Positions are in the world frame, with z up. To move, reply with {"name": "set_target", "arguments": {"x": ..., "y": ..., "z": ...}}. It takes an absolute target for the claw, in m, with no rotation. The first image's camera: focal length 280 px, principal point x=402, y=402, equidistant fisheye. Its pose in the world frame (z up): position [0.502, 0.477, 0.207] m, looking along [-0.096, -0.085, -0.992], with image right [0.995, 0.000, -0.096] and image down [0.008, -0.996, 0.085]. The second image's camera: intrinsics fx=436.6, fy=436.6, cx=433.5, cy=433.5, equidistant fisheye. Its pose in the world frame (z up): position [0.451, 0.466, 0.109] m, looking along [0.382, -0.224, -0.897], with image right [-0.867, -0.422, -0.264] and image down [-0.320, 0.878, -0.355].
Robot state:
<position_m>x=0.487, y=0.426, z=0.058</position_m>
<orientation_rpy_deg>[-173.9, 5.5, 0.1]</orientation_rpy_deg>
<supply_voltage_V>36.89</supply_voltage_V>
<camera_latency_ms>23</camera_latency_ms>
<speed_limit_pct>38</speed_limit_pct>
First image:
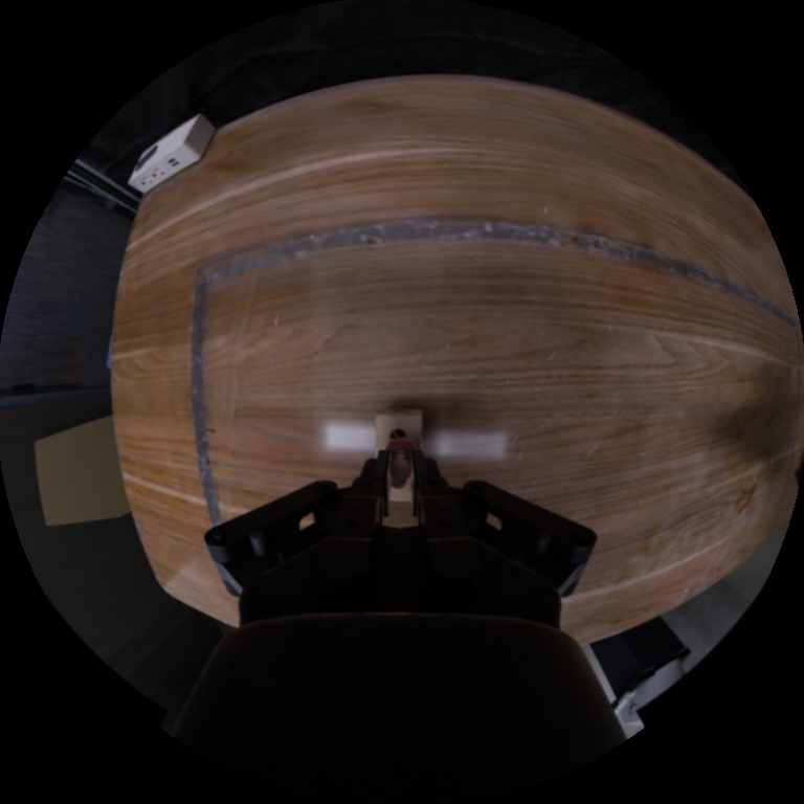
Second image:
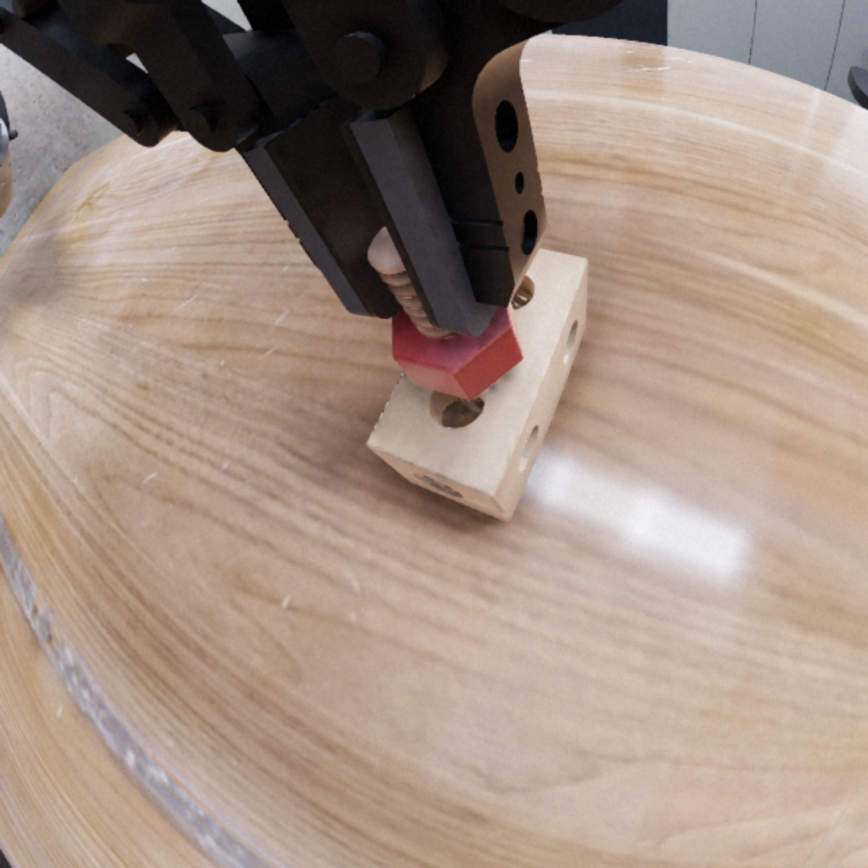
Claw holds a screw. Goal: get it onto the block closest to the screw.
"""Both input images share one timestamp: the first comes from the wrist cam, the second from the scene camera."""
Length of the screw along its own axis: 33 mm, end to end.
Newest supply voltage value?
36.89 V

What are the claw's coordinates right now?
x=0.487, y=0.426, z=0.058

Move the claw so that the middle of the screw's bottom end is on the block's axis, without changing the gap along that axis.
{"name": "set_target", "arguments": {"x": 0.485, "y": 0.422, "z": 0.058}}
